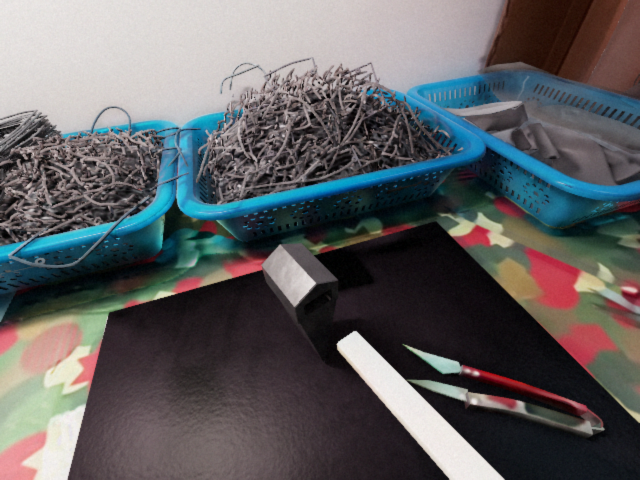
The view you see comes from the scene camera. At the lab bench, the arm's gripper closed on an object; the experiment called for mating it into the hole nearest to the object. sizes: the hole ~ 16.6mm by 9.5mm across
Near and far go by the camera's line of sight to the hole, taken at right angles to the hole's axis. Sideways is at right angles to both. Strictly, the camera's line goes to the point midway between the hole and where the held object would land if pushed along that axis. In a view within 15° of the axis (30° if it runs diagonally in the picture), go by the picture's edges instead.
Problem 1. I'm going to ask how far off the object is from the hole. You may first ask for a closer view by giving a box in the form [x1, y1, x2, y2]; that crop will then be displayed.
[290, 230, 480, 420]
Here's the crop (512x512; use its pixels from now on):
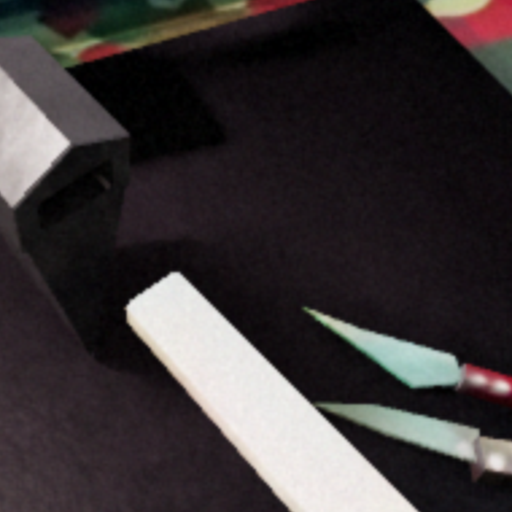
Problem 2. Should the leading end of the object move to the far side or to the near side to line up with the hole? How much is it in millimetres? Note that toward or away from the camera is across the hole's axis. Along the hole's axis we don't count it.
4.6 mm to the near side
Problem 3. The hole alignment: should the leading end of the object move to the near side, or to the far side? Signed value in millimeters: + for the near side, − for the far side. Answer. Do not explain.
+4.6
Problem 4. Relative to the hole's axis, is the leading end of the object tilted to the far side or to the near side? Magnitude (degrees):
9 degrees to the far side
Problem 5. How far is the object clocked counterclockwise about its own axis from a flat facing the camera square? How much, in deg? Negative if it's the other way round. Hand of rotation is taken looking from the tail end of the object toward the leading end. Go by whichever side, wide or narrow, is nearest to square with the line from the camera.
-22
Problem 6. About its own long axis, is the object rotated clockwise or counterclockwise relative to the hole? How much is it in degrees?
2 degrees clockwise
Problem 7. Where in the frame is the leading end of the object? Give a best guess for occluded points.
(150, 293)
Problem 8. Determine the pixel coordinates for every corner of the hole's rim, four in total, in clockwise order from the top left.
(36, 204), (112, 156), (113, 186), (41, 233)
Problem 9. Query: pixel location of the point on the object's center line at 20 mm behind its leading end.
(232, 381)
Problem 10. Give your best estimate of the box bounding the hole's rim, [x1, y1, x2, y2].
[36, 156, 113, 233]
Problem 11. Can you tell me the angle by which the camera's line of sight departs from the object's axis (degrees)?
61
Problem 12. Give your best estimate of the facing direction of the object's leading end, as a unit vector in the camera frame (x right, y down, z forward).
[-0.56, -0.43, 0.71]
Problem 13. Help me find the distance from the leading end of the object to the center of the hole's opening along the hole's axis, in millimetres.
21.1
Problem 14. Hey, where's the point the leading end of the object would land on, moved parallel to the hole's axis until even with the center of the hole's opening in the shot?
(78, 209)
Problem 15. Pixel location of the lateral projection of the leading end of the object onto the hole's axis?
(151, 279)
